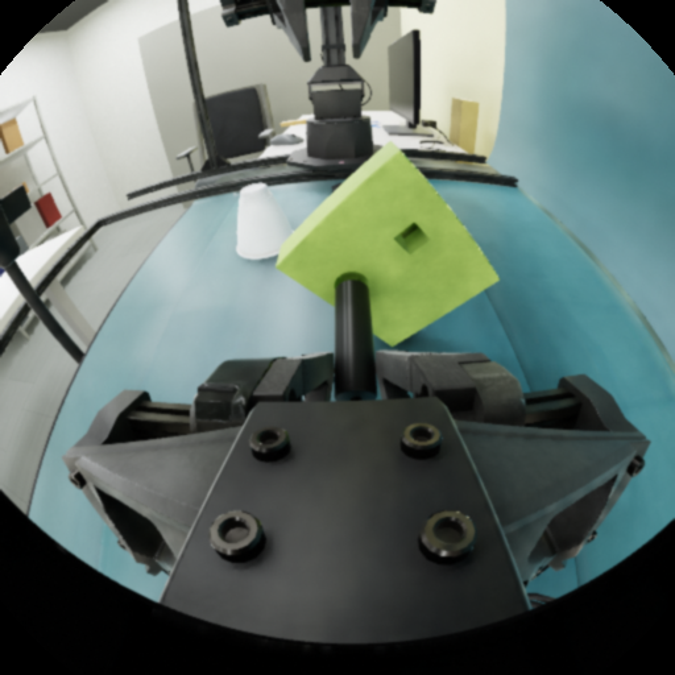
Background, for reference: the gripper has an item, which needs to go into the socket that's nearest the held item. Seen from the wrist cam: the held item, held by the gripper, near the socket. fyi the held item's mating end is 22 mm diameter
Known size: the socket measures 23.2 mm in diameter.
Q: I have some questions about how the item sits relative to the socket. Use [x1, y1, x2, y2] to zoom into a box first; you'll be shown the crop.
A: [290, 260, 450, 420]
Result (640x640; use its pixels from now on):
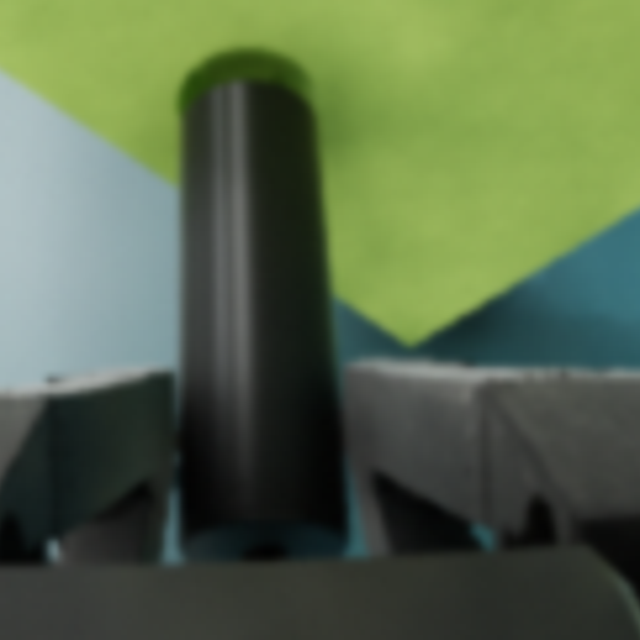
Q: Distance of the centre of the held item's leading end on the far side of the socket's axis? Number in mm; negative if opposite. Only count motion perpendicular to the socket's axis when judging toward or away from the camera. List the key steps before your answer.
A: Leading end at [248, 124], socket at [247, 103]
Gap along the axis ≈ 8.0 mm
Pushed straight in, it lands at [246, 93]
Its miss has a component of 10.5 px to the near side
Scale that way ≈ 4.67 px/mm
Offset = 10.5 / 4.67 = 2.2 mm
So: -2.2
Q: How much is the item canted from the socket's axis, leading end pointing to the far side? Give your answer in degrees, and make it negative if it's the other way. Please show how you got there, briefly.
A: If it were straight, the item would be seen about 40° from end-on
It's seen about 48° from end-on
Its tail end leans 48 - 40 = 8° to the far side, so its leading end points to the near side
So: -8
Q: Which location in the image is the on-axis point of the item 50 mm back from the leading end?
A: [260, 400]
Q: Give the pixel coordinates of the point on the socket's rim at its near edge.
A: [243, 47]
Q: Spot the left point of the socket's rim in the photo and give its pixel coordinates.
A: [176, 108]
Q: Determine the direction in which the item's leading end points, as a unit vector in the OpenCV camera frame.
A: [0.00, -0.84, 0.55]
